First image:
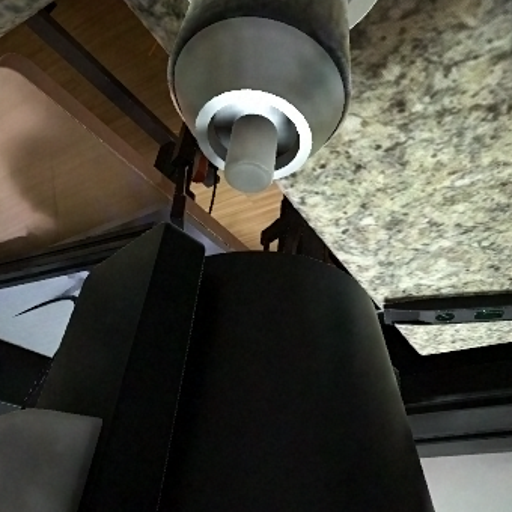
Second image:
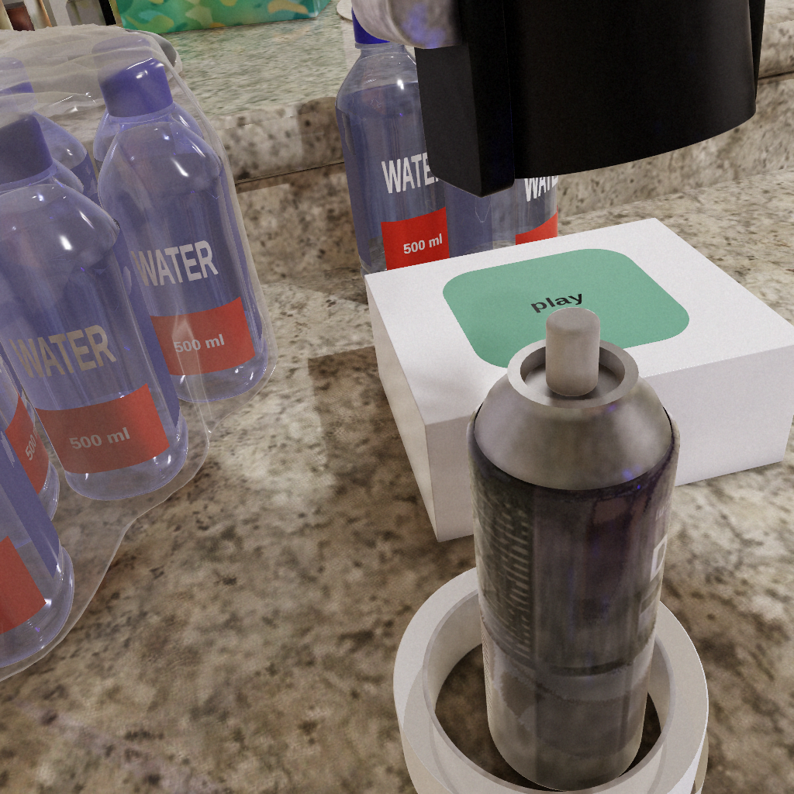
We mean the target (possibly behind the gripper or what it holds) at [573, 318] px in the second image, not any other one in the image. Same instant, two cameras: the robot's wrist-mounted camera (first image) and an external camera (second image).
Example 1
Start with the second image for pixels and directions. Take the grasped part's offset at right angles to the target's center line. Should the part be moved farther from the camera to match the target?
No
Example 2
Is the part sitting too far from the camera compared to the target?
Yes
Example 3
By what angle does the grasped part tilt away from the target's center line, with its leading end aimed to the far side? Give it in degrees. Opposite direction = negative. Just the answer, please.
-9
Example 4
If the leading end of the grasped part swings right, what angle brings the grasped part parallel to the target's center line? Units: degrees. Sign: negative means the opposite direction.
-11
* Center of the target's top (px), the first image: [247, 179]
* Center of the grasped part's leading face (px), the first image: [250, 341]
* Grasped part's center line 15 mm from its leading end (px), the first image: [253, 413]
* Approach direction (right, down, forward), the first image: [0.02, -0.81, 0.59]
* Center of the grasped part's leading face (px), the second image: [612, 140]
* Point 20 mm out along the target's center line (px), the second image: [575, 235]
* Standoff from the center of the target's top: 38.1 mm
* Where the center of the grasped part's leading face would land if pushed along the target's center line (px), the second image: [604, 309]
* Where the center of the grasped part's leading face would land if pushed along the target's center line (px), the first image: [267, 198]
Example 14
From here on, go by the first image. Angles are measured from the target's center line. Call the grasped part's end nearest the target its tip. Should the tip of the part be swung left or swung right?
It should be swung right.
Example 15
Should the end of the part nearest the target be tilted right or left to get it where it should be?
right
